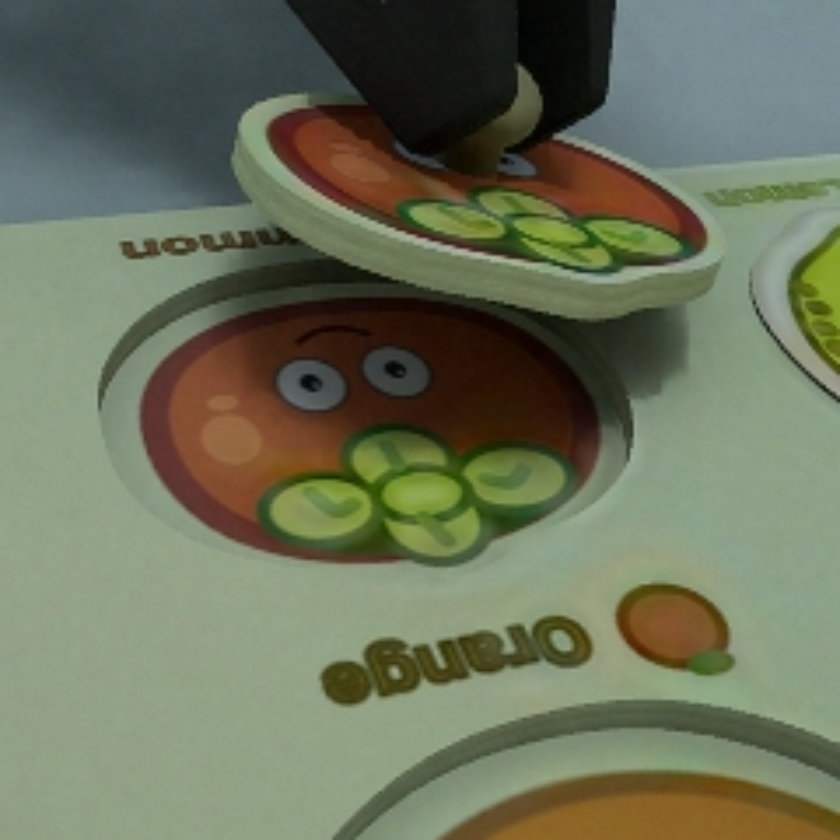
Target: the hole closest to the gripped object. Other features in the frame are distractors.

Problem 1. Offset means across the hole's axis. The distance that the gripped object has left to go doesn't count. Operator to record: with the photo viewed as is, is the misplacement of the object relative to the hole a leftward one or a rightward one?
Rightward

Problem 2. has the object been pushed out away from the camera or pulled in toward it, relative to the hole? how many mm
pushed out away from the camera, 15.6 mm

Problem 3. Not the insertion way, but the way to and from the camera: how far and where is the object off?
15.6 mm too far from the camera

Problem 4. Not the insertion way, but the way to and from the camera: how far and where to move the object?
15.6 mm closer to the camera

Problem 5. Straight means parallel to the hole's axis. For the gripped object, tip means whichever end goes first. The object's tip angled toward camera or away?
toward

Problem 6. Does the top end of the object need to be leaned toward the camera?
Yes

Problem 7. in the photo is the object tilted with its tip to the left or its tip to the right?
left

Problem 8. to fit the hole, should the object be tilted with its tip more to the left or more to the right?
right

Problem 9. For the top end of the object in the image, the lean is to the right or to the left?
right
